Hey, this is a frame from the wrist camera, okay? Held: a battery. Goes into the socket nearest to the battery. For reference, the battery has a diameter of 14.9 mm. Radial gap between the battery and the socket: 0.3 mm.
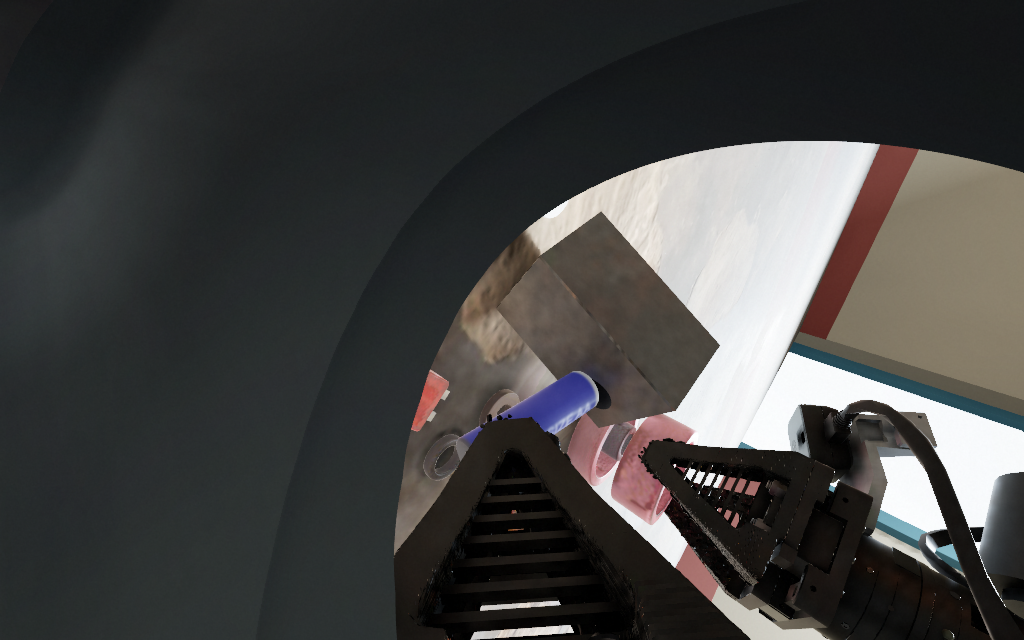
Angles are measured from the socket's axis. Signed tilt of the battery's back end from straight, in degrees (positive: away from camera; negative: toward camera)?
-7°

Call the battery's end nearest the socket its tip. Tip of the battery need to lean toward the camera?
Yes

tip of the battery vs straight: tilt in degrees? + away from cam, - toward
+7°

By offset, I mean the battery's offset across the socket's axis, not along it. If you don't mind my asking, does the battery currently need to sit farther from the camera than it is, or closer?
farther

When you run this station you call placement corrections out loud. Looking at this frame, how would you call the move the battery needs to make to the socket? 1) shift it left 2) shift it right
2

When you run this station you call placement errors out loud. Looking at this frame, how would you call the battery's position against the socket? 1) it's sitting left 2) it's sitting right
1

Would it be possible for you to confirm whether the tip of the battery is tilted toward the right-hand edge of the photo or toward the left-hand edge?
It is tilted toward the right-hand edge.
